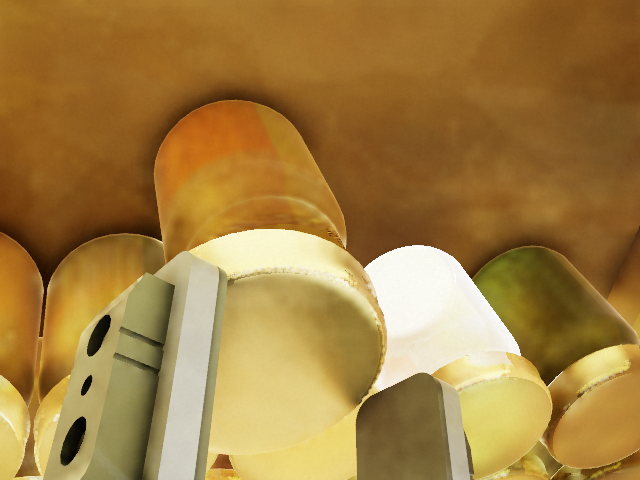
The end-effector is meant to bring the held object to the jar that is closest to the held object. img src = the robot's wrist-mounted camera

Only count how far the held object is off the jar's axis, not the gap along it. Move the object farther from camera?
Yes
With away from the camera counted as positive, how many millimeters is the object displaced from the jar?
-17 mm
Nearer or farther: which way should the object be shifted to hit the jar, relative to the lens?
Farther
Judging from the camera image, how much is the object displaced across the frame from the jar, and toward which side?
6 mm toward the left
